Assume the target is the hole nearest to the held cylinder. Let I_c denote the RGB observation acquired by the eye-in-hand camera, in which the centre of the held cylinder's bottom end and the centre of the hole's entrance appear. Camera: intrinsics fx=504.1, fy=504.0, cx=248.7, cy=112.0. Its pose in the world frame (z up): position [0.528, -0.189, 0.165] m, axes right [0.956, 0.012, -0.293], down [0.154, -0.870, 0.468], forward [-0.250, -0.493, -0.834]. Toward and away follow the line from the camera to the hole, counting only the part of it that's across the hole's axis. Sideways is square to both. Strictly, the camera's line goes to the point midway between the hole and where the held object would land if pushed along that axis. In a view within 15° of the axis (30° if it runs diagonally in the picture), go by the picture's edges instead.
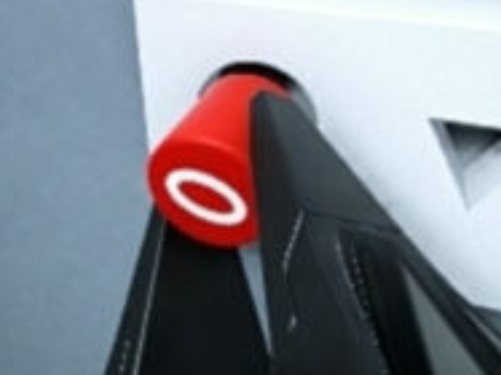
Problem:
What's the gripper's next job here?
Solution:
Tilt the held cylinder's rear end 4° toward the viewer, pivoting on its leading end. Then slide it straight in.
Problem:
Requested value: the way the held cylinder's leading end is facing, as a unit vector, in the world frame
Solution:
[0.06, 0.05, -1.00]
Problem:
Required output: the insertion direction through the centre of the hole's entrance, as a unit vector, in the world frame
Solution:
[0.00, 0.00, -1.00]
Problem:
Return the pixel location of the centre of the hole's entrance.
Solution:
x=255, y=119
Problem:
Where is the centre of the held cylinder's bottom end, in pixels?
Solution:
x=253, y=124
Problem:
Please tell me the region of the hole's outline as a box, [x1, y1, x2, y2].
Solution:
[197, 60, 318, 171]
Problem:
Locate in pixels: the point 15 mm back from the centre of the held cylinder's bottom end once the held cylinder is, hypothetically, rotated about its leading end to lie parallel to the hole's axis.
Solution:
x=233, y=157
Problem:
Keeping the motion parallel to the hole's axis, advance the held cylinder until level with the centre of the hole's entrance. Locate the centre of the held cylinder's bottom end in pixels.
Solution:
x=256, y=118
